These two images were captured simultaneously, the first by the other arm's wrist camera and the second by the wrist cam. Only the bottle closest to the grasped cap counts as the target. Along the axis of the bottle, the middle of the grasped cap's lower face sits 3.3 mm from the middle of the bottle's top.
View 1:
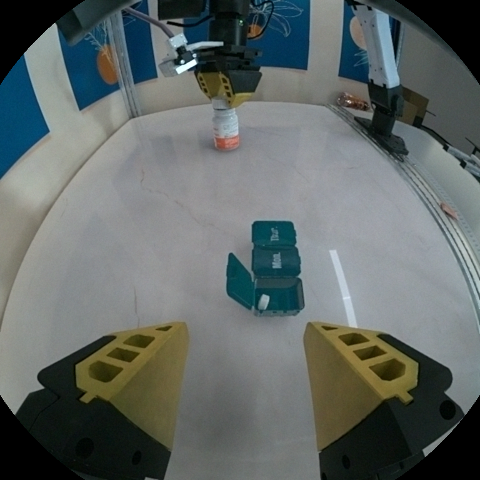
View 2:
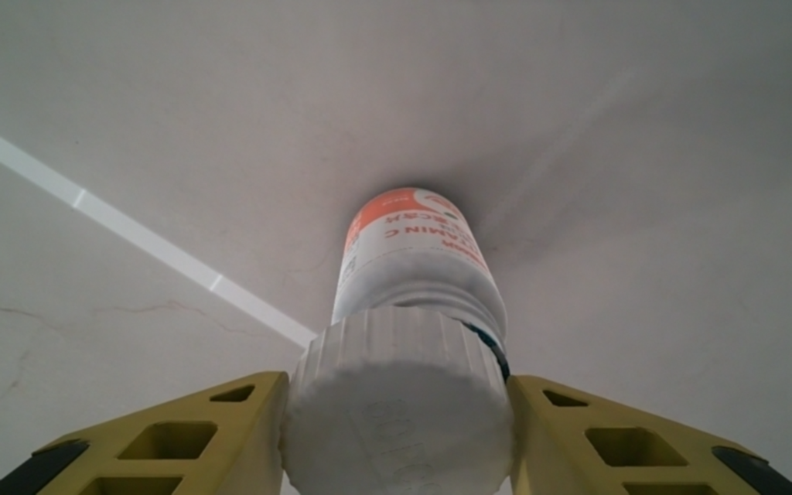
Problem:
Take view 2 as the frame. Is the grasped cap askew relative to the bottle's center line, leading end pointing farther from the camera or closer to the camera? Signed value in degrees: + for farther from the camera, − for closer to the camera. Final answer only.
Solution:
-1
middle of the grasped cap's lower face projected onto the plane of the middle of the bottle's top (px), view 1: [225, 107]
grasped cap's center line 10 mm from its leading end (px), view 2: [397, 432]
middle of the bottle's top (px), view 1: [223, 106]
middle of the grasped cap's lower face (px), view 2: [396, 394]
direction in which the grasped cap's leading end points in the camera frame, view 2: [-0.02, -0.42, 0.91]
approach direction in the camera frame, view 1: [0.04, 0.59, 0.80]
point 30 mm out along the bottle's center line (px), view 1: [222, 90]
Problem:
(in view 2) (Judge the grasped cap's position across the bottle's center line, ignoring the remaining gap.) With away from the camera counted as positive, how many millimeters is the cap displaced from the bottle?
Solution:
-2.2 mm
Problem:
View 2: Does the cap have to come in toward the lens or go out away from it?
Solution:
out
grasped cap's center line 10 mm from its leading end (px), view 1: [224, 100]
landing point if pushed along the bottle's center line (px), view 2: [396, 383]
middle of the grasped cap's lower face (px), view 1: [225, 105]
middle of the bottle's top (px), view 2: [426, 390]
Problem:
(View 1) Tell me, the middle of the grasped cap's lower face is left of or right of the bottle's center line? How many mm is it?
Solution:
2.3 mm right
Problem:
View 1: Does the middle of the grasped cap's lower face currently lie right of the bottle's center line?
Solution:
yes
